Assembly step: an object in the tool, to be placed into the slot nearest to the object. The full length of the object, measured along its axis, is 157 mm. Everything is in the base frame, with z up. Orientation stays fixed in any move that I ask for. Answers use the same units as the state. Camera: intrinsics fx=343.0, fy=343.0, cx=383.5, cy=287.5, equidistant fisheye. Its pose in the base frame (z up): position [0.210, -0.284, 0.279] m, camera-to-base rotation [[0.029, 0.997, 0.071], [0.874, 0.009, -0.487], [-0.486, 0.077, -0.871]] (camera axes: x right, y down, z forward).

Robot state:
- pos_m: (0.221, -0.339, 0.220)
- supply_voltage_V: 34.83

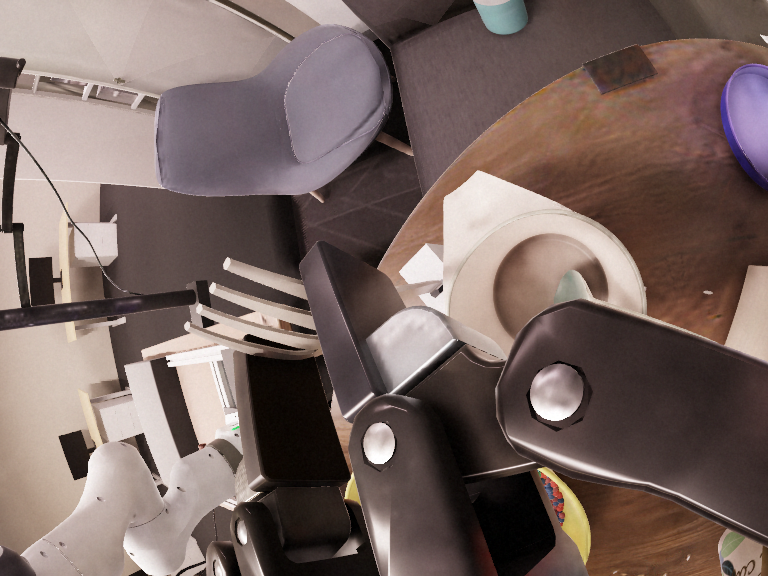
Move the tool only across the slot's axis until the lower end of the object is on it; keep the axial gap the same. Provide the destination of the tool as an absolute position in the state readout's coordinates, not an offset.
(0.223, -0.338, 0.220)

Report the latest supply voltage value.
34.83 V
